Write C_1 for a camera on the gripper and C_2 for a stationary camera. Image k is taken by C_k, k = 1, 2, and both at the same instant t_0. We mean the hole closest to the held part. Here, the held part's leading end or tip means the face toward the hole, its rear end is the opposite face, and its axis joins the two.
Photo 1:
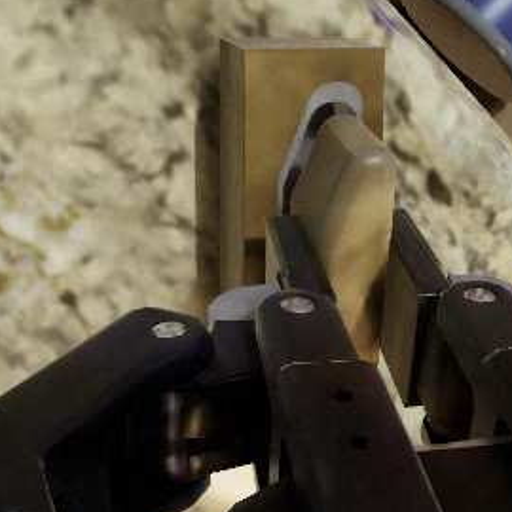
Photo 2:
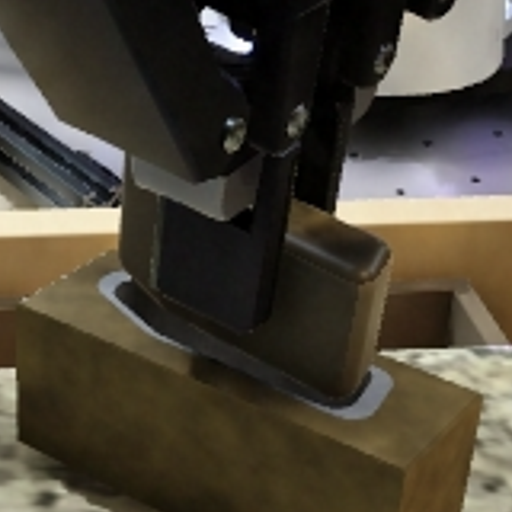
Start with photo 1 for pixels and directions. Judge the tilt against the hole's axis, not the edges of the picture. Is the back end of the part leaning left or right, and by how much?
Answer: Left, 4°
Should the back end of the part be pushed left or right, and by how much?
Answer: Right, 4°
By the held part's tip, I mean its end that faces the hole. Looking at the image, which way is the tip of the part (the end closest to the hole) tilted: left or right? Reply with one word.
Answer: right
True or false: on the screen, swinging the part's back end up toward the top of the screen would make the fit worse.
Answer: False
